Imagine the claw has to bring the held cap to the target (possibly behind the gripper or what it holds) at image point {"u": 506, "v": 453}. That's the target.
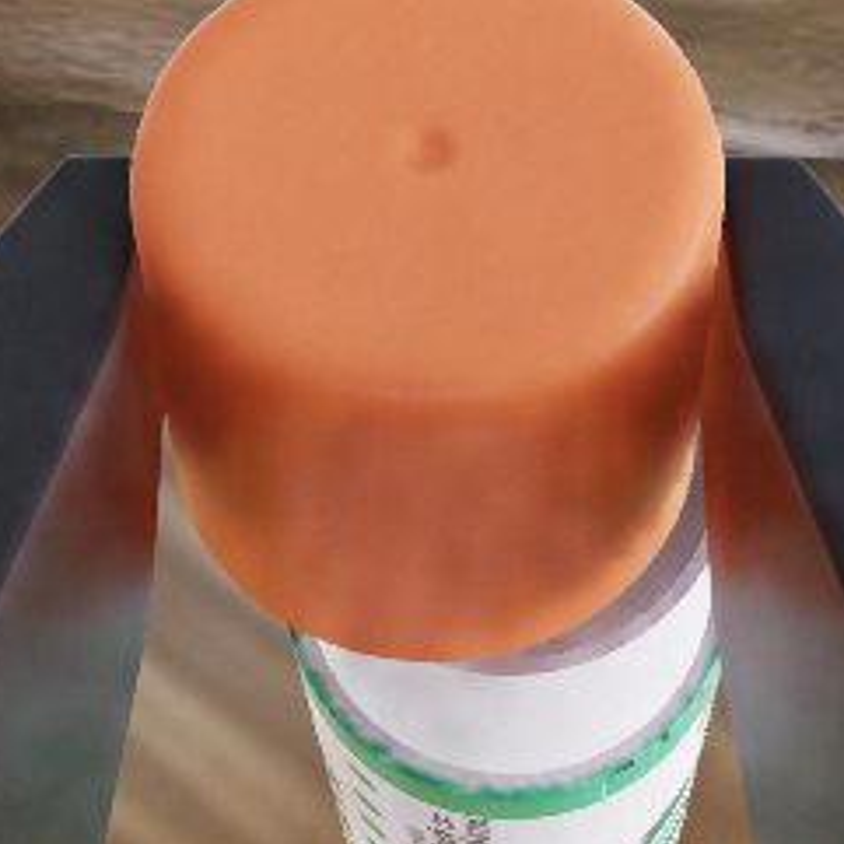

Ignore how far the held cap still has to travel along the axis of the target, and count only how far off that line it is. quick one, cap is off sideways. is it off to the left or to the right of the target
to the left
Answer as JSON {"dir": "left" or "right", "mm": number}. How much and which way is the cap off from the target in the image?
{"dir": "left", "mm": 4}
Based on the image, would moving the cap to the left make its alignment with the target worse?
Yes
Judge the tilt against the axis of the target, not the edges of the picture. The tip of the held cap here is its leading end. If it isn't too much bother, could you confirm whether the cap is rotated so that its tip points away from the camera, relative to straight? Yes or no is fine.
No
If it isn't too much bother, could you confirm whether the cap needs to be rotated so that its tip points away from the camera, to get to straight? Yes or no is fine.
Yes
